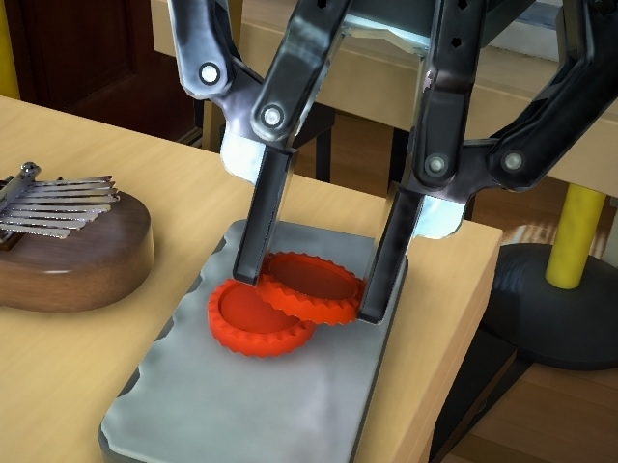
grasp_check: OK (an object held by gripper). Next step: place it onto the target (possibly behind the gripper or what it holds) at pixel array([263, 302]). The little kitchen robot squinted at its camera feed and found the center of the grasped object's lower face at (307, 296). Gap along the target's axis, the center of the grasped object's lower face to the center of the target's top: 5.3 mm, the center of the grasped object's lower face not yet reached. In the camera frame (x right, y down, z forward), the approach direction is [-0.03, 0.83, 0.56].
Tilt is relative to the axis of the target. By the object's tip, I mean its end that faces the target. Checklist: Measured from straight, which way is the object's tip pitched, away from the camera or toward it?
The tip is pitched 13° toward the camera.
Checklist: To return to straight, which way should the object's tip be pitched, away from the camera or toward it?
The tip should be pitched 13° away from the camera.
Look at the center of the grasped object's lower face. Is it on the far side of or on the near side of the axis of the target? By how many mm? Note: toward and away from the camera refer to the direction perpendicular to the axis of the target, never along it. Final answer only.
near side, 3.3 mm
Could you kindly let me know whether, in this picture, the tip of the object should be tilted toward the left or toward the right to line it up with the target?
The tip should be tilted toward the right.
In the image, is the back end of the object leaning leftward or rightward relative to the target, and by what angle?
Rightward, 14°
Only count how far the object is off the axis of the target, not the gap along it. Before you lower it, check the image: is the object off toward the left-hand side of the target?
No
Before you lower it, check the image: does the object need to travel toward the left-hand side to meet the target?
Yes
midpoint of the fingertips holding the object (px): (306, 299)
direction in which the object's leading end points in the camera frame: [-0.27, 0.90, 0.35]
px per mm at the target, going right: 3.5
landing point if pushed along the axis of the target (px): (307, 310)
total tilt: 19°
